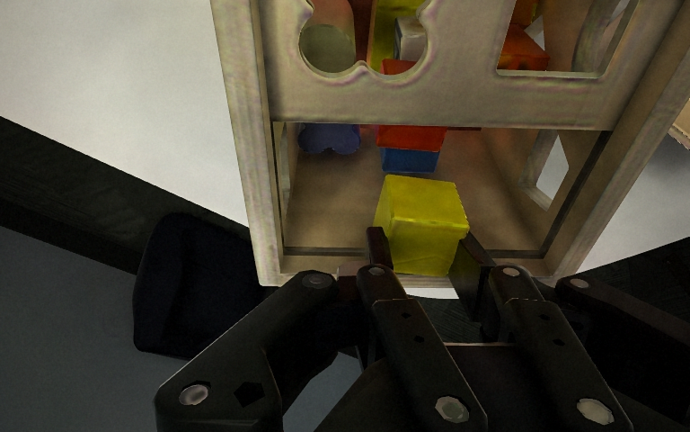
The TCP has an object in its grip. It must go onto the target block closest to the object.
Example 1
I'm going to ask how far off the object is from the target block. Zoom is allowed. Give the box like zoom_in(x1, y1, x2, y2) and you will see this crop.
zoom_in(290, 50, 520, 280)
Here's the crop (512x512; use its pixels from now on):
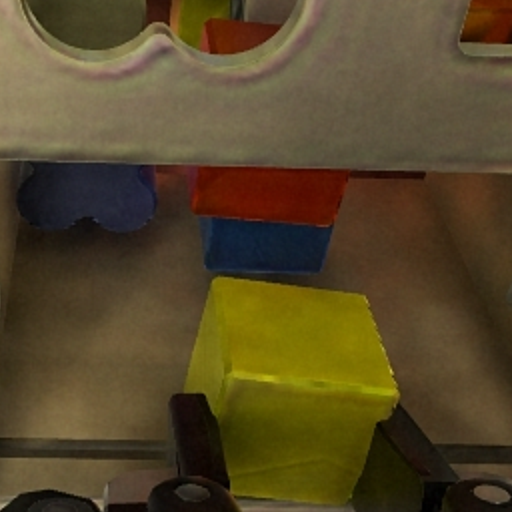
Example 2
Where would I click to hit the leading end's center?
(271, 343)
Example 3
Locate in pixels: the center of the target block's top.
(273, 223)
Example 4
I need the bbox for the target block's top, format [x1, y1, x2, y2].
[204, 165, 348, 277]
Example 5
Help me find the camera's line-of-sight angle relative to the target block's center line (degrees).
34°
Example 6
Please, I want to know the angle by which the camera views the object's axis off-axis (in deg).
41°
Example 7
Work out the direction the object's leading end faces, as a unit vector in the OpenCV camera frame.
[0.00, -0.66, 0.75]
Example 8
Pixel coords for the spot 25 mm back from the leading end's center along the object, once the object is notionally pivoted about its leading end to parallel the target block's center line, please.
(289, 435)
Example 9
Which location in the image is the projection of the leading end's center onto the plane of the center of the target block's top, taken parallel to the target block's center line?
(246, 220)
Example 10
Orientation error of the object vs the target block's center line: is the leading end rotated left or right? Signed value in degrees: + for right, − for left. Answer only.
0
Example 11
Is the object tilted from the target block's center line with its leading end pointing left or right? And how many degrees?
0°
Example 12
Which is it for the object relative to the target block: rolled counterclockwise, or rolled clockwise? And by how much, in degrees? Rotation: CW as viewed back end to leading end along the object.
clockwise, 6°
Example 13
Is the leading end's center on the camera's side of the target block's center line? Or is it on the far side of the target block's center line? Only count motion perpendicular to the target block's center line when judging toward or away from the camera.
camera's side
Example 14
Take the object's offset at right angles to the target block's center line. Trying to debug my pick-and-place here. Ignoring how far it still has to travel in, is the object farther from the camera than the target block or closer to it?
Closer
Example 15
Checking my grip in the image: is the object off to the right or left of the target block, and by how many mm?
Left, 5.9 mm
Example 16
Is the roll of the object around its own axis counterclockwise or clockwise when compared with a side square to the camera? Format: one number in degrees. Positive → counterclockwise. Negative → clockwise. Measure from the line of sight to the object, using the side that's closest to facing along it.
-23
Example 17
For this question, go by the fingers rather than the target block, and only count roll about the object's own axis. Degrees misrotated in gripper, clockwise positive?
+7°
